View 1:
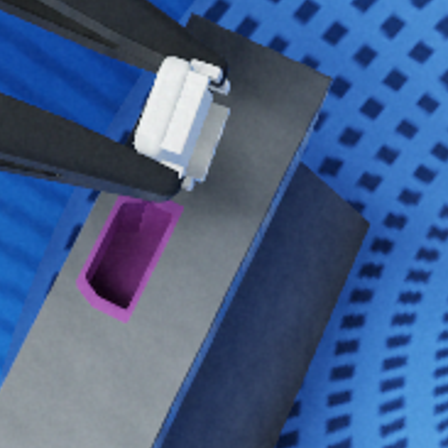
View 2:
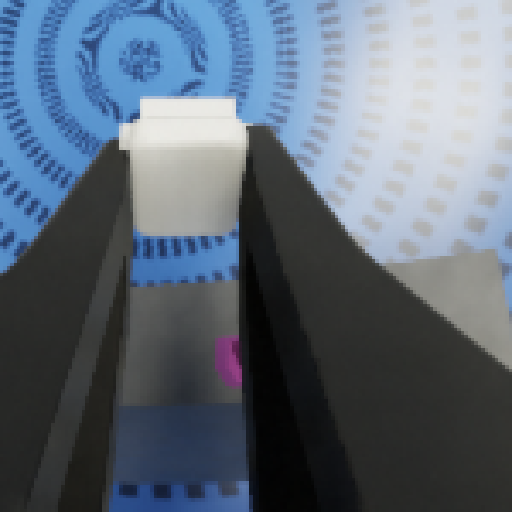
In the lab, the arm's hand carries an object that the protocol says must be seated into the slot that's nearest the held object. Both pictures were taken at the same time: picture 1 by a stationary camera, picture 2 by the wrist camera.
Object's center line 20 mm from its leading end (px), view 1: (175, 112)

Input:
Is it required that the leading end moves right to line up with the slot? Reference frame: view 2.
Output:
Yes

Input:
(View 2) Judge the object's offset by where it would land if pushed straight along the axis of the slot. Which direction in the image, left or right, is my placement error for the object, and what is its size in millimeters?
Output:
Left, 5.9 mm
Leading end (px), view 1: (195, 139)

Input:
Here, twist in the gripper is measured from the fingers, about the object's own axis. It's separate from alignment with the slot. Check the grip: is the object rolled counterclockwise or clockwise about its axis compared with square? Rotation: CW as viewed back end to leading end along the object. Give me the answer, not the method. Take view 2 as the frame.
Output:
Counterclockwise

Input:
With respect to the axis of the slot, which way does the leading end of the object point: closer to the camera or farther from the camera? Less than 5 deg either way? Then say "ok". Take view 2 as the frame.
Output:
Farther

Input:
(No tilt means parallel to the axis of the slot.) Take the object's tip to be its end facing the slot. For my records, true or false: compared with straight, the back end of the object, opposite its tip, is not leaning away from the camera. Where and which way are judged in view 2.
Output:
True
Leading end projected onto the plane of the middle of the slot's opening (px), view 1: (171, 220)
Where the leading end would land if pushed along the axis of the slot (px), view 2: (234, 340)

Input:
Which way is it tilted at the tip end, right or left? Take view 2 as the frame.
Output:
left

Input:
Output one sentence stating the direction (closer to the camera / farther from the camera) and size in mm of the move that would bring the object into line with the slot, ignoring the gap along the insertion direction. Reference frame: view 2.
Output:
Move it 6.2 mm closer to the camera.

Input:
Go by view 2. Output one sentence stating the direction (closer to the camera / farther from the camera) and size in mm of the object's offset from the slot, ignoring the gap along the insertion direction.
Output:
The object is 6.2 mm farther from the camera.
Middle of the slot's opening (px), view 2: (279, 358)
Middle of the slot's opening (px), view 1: (126, 251)

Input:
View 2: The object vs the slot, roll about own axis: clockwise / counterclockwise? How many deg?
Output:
Counterclockwise, 4 deg
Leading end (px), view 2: (184, 217)
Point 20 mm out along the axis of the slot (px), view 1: (137, 208)
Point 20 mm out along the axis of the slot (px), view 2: (258, 295)
